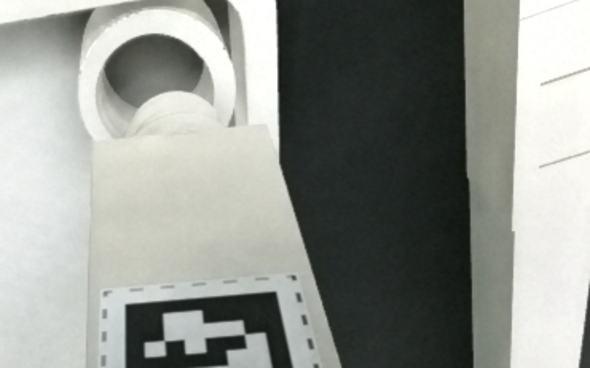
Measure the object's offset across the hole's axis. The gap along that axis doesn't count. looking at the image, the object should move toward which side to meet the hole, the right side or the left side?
the left side
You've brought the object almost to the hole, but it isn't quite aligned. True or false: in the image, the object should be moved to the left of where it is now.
True
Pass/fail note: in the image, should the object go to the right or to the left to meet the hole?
To the left
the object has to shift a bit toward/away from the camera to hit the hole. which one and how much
toward, 8 mm
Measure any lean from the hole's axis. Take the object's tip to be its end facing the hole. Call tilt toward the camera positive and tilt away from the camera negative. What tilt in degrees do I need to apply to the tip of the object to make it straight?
-6°
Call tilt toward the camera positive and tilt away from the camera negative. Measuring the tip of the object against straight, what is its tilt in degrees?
+6°
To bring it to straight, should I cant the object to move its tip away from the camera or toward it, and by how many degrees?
Tip away from the camera, 6°
